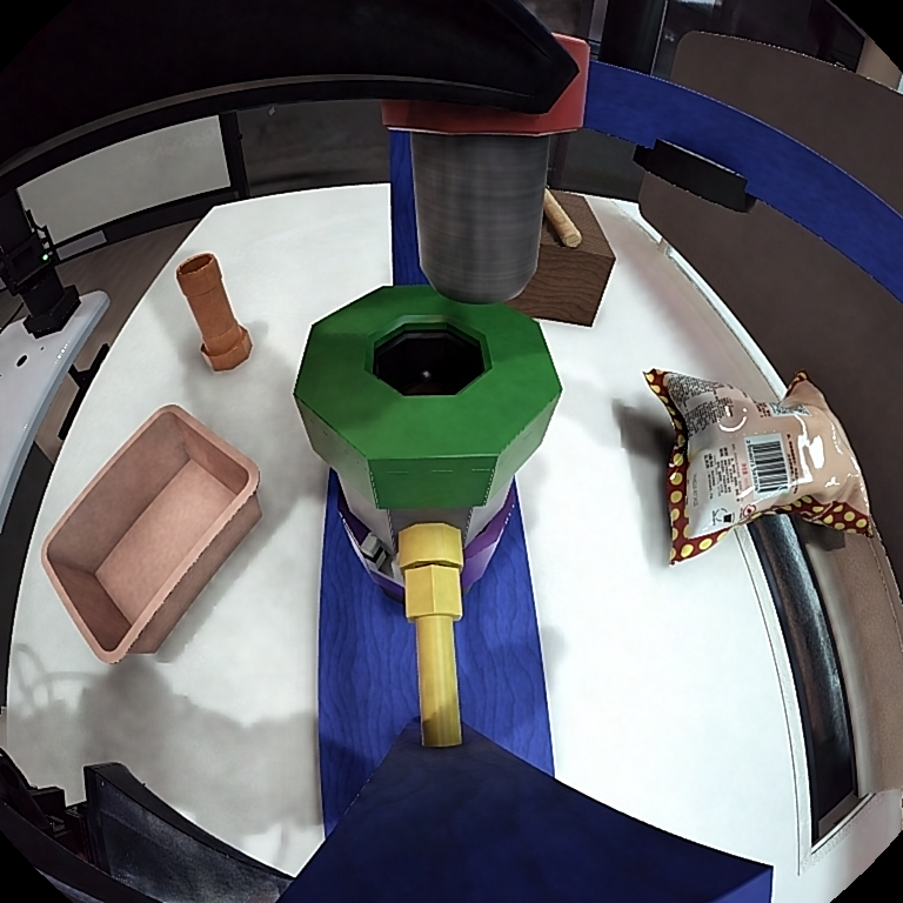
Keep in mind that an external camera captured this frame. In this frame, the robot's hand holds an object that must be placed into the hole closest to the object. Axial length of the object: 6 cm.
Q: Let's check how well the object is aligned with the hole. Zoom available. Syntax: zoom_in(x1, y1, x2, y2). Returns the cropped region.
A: zoom_in(260, 0, 740, 480)
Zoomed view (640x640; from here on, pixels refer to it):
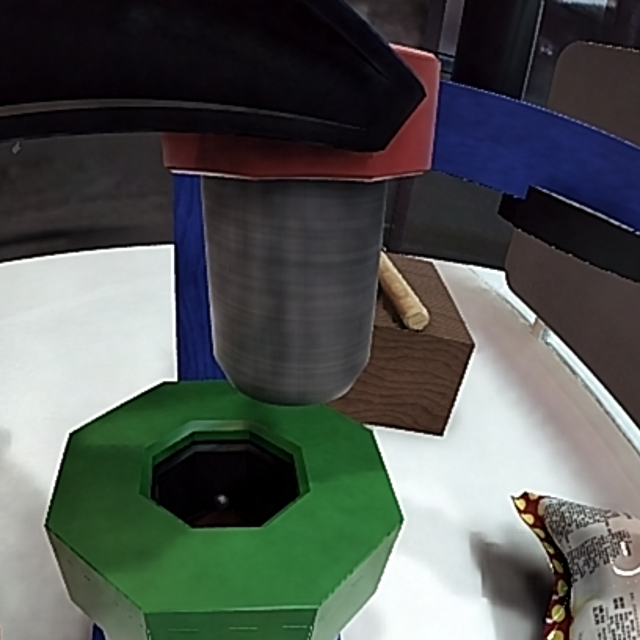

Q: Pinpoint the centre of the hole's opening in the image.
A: (224, 467)

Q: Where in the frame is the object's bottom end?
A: (291, 373)

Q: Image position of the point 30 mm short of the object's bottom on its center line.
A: (293, 199)

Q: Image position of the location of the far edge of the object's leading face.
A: (290, 343)

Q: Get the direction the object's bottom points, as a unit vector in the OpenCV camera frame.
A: [0.02, 0.57, 0.82]

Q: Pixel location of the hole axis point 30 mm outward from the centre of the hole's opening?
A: (229, 319)

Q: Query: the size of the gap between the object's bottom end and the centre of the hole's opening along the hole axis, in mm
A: 18.3 mm

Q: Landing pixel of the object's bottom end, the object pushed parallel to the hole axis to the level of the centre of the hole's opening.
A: (281, 455)

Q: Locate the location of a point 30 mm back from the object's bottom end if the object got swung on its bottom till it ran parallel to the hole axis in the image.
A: (312, 200)

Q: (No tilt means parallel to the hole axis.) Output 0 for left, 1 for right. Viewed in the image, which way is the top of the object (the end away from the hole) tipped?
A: 0

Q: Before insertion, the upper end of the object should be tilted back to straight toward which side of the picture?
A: Right

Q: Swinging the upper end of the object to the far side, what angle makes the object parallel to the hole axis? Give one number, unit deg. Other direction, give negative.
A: 0

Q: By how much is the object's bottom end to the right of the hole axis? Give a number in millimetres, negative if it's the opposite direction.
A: +10.3

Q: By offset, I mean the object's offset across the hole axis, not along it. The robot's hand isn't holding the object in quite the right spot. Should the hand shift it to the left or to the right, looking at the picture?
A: It should shift it to the left.

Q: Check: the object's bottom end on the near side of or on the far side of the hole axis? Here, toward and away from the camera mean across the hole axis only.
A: far side
